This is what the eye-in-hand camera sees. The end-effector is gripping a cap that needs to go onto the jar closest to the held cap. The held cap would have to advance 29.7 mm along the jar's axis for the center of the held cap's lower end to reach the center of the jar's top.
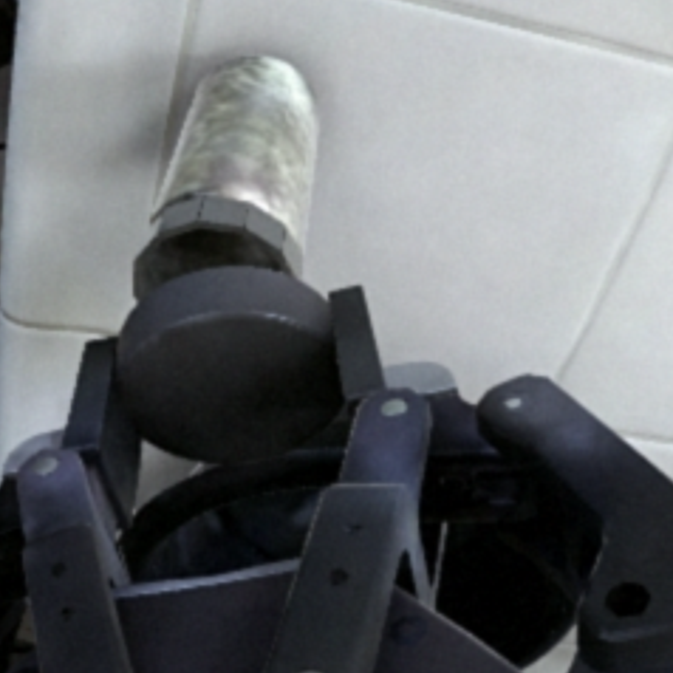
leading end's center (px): (230, 348)
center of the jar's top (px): (214, 291)
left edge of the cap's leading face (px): (117, 340)
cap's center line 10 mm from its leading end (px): (233, 385)
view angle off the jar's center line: 41°
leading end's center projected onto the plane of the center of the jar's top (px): (248, 259)
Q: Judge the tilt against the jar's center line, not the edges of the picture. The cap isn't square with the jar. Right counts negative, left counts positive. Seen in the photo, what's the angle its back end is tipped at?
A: -12°
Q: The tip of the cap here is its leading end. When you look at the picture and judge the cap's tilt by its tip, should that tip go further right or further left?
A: The tip should go further right.
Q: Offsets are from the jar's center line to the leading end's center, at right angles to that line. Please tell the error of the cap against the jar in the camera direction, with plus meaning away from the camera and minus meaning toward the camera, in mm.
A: -11.4 mm
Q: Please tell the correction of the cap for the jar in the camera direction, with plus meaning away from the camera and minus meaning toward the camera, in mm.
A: +11.4 mm
